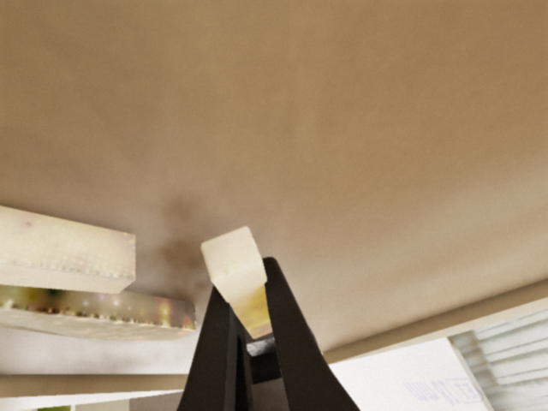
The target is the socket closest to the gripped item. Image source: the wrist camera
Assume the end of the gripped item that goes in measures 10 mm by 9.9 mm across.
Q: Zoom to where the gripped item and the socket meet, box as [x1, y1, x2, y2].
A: [170, 220, 360, 410]
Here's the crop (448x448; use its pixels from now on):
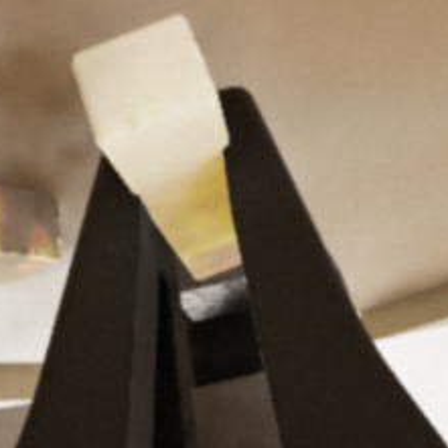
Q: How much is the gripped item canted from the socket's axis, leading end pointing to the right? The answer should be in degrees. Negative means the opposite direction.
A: 1
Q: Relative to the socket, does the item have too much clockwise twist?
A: No.
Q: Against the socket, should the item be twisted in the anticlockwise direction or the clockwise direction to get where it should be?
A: clockwise
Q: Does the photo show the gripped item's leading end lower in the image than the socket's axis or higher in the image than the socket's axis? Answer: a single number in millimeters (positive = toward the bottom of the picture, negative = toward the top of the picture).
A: -8.7
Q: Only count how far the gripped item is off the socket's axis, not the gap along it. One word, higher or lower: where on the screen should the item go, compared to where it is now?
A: lower
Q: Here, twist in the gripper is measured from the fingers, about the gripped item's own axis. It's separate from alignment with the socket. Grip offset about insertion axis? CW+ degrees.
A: -12°
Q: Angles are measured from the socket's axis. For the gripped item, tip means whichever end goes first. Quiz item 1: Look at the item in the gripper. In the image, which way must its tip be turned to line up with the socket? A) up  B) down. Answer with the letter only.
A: A
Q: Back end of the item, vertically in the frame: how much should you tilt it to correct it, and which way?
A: 3°, down
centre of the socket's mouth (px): (214, 332)
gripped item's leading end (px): (217, 236)
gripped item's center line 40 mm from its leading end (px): (159, 106)
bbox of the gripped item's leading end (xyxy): [174, 190, 261, 285]
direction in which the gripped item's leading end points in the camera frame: [0.11, 0.56, 0.82]
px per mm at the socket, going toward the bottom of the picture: 7.3
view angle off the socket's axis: 11°
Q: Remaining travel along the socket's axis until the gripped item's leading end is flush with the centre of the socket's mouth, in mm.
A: Hard to tell from nearly end-on: roughly 13 to 28 mm. A side view would help.
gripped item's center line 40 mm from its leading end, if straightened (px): (166, 127)
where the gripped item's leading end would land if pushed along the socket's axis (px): (233, 271)
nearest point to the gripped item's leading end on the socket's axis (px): (194, 306)
